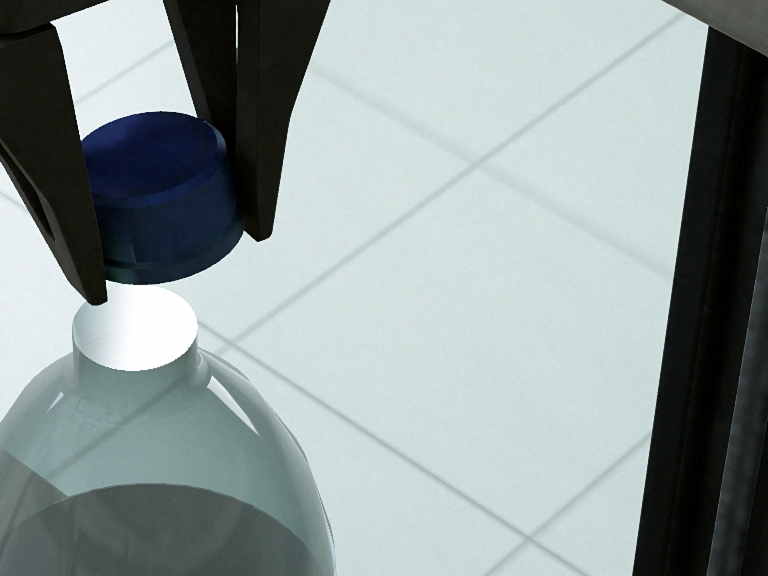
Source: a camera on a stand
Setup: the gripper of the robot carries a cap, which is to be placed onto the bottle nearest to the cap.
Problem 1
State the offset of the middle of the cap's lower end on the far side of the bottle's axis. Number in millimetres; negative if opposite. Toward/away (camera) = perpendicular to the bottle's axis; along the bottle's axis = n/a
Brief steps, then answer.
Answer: Bottom at x=160, y=232, bottle at x=134, y=326
Gap along the axis ≈ 16.6 mm
Pushed straight on, it lands at x=162, y=291
Its miss has a component of 34.2 px further from the camera
Scale that way ≈ 3.27 px/mm
Offset = 34.2 / 3.27 = 10.5 mm
=> 10.5
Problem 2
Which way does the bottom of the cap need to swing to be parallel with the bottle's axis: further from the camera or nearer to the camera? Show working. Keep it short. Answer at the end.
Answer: Bottom at x=160, y=232
20 mm back along its center line: x=143, y=153
If it were straight, that would be at x=158, y=158
The difference has a component of 7.1 px further from the camera
At about 3.19 px/mm, that's 7.1 / 3.19 = 2.2 mm
Its top leans asin(2.2 / 20) = 6° that way, so its bottom points nearer to the camera
=> Further
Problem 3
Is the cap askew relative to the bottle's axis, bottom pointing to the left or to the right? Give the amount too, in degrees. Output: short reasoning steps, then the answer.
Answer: Bottom at x=160, y=232
20 mm back along its center line: x=143, y=153
If it were straight, that would be at x=158, y=158
The difference has a component of 15.3 px to the left
At about 4.97 px/mm, that's 15.3 / 4.97 = 3.1 mm
Its top leans asin(3.1 / 20) = 9° that way, so its bottom points to the right
=> Right, 9°
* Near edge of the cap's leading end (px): x=160, y=283
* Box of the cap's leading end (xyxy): [76, 183, 245, 284]
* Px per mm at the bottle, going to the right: 4.8
